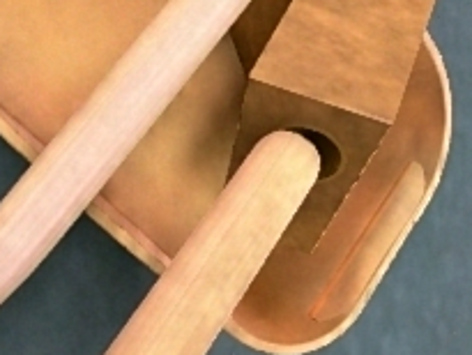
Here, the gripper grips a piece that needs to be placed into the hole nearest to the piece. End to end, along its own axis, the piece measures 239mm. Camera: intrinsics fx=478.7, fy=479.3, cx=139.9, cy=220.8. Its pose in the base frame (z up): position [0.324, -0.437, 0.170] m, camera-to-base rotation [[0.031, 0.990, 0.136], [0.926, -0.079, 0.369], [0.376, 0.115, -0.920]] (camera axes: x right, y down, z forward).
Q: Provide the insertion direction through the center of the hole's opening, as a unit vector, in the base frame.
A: [-0.68, 0.66, -0.33]

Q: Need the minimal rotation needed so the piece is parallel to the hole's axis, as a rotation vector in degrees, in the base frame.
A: [-4, -2, 5]

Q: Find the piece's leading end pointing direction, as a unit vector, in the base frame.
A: [-0.62, 0.74, -0.25]

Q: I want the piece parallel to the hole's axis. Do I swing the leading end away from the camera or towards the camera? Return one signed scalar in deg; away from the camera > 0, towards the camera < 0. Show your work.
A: Leading end at [293, 150]
30 mm back along its center line: [230, 243]
If it were straight, that would be at [246, 252]
The difference has a component of 0.3 px towards the camera
At about 2.39 px/mm, that's 0.3 / 2.39 = 0.1 mm
Its back end leans asin(0.1 / 30) = 0° that way
Answer: 0

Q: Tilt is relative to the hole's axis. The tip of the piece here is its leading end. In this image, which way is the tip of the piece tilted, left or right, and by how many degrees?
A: Right, 7 degrees

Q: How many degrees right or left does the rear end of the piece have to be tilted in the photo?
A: 7° right.

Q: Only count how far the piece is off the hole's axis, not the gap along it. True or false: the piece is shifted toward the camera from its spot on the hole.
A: True

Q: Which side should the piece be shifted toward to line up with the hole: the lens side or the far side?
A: the far side
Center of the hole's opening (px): [303, 155]
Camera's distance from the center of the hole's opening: 12.3 cm
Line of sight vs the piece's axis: 48°
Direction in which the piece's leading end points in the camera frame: [0.57, -0.70, 0.42]
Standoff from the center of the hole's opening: 3.0 mm
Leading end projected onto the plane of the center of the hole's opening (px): [297, 141]
